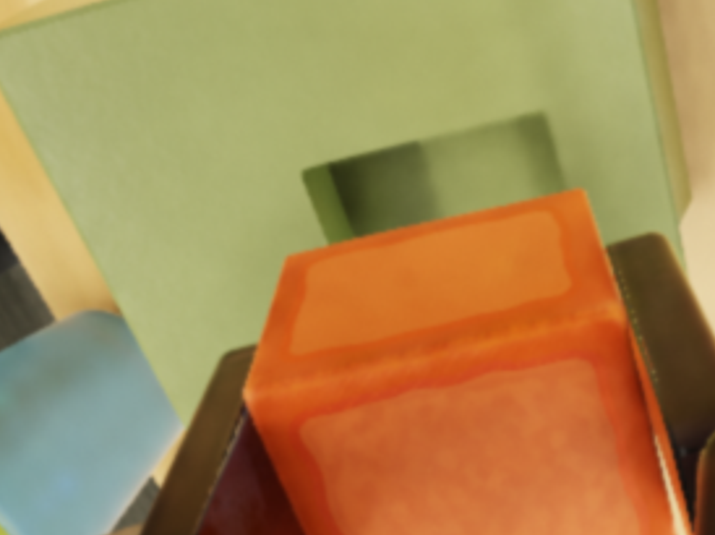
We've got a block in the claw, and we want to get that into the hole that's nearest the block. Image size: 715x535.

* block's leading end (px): [473, 347]
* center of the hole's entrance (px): [457, 250]
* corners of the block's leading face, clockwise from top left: [283, 254], [583, 179], [639, 428], [380, 489]
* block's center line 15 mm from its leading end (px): [476, 417]
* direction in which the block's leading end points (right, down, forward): [-0.07, -0.48, 0.87]
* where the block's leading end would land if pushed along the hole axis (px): [471, 233]

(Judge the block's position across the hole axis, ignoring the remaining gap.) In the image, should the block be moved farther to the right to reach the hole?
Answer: No

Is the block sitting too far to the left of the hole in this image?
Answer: No

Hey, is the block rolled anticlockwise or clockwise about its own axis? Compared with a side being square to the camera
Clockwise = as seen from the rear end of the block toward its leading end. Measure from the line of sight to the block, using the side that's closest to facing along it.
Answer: anticlockwise

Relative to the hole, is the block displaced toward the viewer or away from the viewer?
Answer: Toward the viewer

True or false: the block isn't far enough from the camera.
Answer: True
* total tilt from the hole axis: 0.6°
